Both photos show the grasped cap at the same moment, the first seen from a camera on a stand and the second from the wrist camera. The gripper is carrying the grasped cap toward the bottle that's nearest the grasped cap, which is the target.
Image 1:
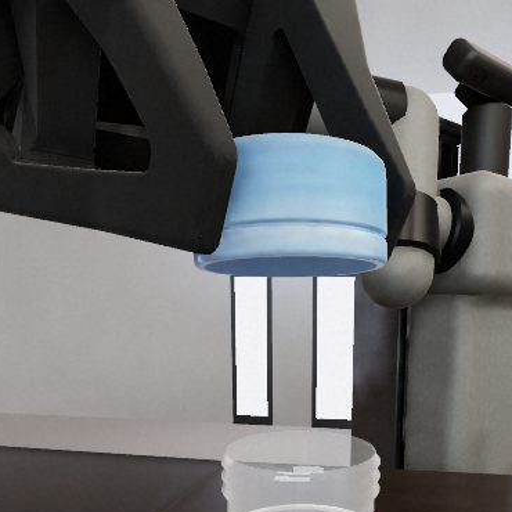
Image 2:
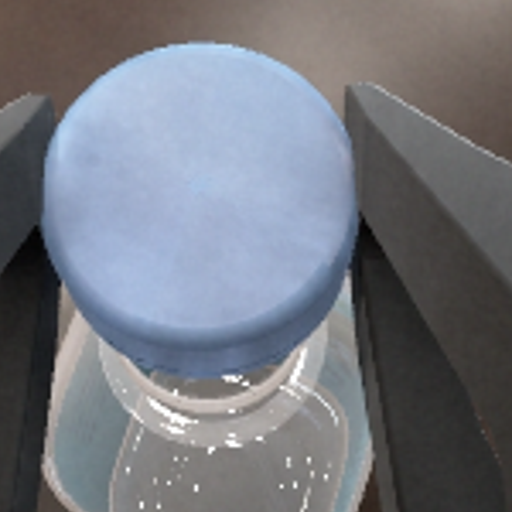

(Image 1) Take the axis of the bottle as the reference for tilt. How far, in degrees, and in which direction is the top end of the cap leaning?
2° to the left

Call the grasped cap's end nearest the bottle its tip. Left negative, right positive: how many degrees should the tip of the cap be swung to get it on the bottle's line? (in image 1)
-2°

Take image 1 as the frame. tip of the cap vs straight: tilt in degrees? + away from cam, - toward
-2°

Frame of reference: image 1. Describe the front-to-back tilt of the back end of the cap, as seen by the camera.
Leaning away from the camera

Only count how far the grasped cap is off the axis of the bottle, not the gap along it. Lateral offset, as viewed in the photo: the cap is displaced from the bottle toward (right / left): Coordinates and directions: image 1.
Left

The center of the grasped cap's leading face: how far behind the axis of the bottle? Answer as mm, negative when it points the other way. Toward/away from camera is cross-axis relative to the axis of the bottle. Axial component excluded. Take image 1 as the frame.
+1.1

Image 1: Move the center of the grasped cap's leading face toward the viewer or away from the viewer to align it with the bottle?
Toward
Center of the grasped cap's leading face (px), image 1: (291, 268)
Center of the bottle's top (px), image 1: (301, 451)
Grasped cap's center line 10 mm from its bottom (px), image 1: (289, 203)
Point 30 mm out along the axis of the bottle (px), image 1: (301, 271)
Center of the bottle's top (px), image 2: (207, 297)
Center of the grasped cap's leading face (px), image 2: (204, 232)
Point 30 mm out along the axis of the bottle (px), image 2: (197, 217)
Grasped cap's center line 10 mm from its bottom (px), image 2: (200, 203)
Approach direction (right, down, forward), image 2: [0.05, 0.43, 0.90]
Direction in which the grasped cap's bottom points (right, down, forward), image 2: [0.05, 0.39, 0.92]
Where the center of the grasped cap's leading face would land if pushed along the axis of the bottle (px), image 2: (214, 311)
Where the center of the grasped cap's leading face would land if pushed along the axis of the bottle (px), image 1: (291, 450)
